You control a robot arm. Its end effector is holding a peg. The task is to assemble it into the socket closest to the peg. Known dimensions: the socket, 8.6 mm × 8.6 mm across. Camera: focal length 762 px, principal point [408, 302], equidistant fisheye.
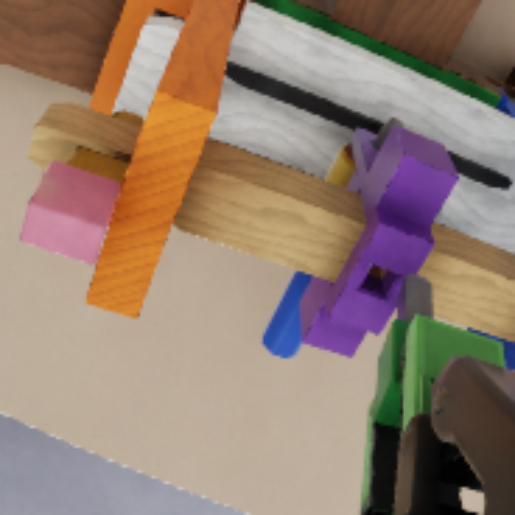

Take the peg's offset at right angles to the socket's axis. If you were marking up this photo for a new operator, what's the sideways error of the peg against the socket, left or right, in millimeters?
Right, 10.0 mm
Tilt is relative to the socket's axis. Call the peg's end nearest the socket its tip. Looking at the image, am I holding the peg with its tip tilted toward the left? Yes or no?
No
